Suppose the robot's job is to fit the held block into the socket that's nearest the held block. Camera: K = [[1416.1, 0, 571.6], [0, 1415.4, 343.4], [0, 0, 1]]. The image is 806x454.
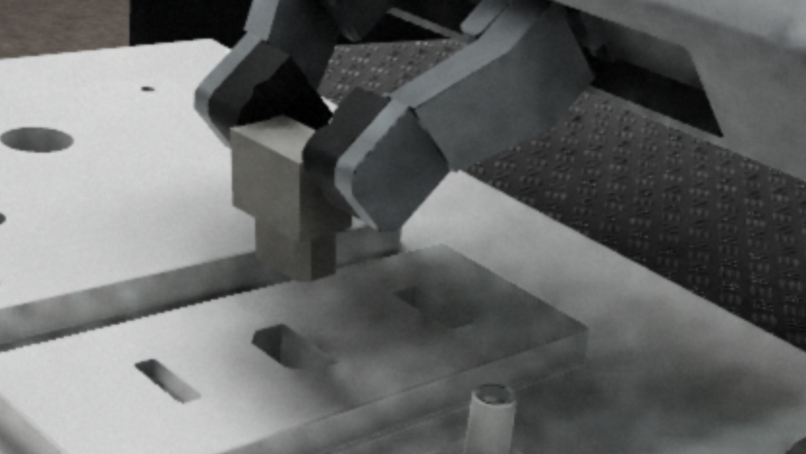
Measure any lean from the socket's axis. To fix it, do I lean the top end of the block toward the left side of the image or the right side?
Right side
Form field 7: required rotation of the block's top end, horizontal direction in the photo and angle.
Right, 4°
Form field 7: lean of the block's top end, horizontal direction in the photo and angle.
Left, 4°
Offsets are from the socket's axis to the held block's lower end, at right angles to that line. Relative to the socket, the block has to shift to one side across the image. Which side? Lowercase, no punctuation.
right
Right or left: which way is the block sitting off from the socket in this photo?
left
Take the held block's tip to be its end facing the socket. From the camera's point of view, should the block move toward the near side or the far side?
Toward the near side.
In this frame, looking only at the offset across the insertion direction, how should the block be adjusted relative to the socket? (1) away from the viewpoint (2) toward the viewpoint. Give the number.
2
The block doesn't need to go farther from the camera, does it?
No, it doesn't.
